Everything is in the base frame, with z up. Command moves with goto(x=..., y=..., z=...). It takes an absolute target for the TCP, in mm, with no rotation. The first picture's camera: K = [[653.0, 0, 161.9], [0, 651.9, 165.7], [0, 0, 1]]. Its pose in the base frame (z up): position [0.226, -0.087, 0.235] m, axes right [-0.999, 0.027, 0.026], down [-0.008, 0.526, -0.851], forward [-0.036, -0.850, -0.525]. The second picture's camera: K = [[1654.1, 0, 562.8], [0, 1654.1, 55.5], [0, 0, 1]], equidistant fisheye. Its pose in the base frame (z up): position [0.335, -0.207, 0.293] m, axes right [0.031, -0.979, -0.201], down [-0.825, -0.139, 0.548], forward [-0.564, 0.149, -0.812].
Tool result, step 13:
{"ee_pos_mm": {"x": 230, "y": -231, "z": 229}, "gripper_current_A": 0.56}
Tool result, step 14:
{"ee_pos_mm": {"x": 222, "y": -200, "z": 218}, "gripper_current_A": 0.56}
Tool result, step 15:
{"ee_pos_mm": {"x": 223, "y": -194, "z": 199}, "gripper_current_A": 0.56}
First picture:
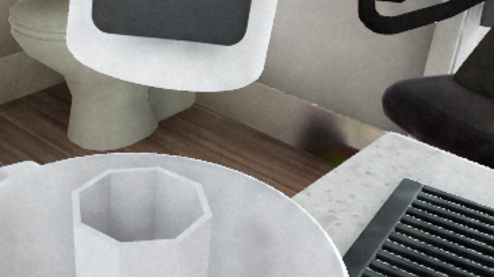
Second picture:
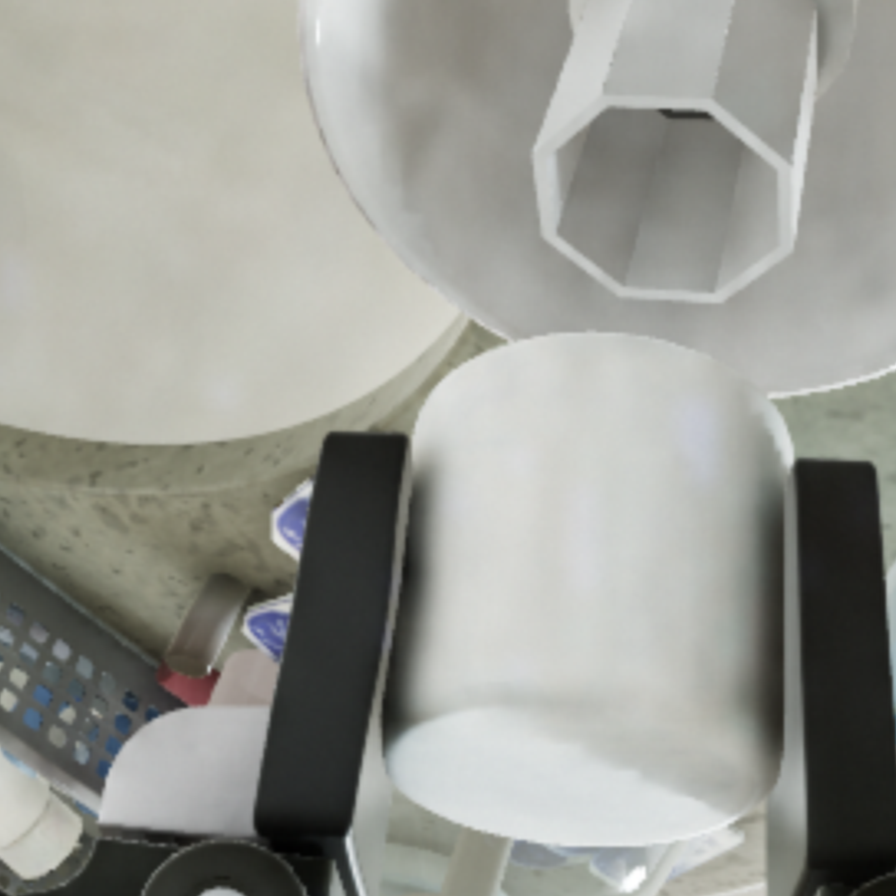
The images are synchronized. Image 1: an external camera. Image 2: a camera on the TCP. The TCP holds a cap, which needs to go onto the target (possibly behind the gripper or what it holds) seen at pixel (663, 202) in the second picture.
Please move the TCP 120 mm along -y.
goto(x=223, y=-314, z=199)

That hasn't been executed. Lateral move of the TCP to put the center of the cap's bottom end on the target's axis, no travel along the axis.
goto(x=227, y=-194, z=199)
